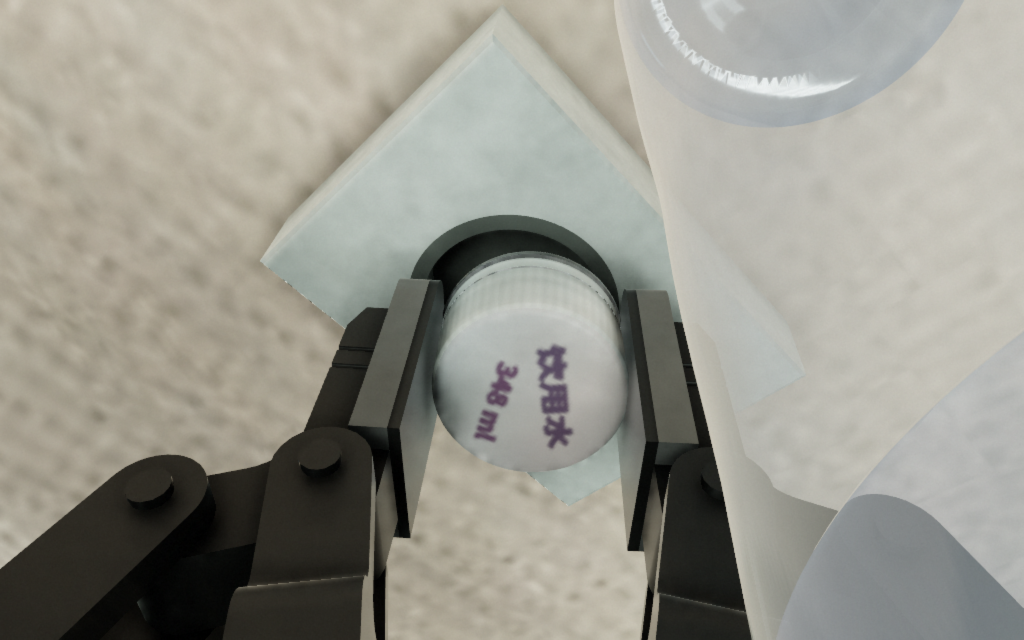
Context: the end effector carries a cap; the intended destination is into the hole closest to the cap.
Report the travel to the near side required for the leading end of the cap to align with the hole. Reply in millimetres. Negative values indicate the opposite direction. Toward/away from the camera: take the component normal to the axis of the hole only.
-2
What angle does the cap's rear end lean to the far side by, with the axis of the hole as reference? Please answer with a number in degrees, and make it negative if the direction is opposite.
-9.0
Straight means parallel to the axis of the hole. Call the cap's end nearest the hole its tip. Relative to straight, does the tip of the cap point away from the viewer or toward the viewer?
away
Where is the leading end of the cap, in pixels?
[530, 335]
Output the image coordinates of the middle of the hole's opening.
[512, 308]
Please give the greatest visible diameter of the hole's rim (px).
180 px
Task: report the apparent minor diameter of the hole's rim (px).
146 px
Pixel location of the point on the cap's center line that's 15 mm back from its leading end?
[527, 380]
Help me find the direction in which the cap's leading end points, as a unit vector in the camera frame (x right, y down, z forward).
[0.06, -0.45, 0.89]
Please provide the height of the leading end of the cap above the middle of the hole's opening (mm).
10 mm
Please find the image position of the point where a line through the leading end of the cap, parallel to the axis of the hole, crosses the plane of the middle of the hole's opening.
[533, 303]
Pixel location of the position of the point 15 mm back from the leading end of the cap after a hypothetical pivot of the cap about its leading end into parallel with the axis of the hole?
[525, 392]
